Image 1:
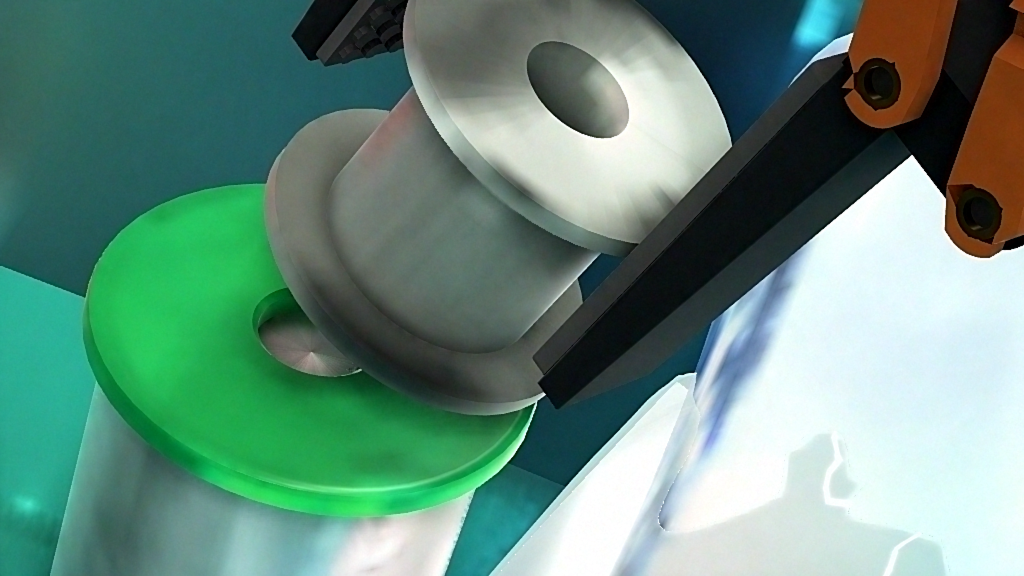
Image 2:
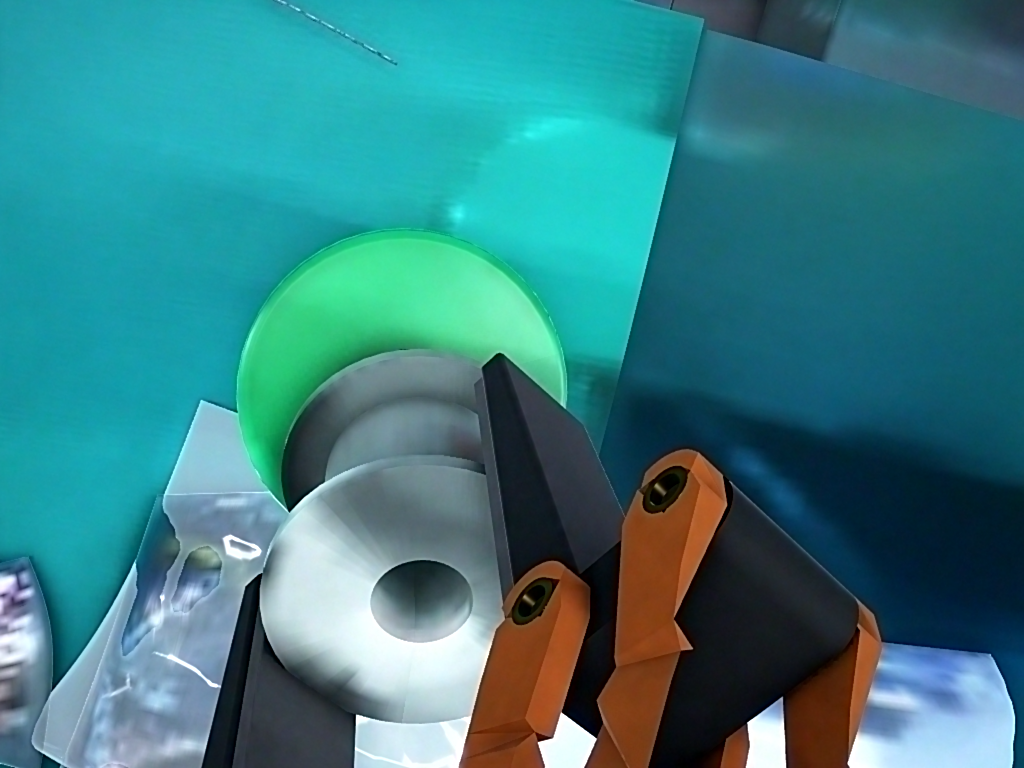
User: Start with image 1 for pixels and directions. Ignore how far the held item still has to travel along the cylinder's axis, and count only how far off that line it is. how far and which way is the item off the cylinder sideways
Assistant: 11.3 mm right

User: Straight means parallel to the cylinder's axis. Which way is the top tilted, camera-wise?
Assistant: Toward the camera.

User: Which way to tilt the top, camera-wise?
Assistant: Away from the camera.

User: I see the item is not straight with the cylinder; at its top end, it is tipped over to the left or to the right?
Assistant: It is tipped to the right.

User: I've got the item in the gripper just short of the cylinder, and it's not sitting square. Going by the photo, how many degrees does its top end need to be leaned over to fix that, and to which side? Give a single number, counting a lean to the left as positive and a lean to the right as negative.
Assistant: 19°

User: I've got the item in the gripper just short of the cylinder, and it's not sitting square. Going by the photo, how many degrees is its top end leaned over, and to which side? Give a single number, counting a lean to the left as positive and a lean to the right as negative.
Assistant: -19°

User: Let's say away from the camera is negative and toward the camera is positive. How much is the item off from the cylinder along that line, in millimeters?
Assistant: -1.8 mm

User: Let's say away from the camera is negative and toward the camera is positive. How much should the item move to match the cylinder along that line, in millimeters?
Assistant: +1.8 mm
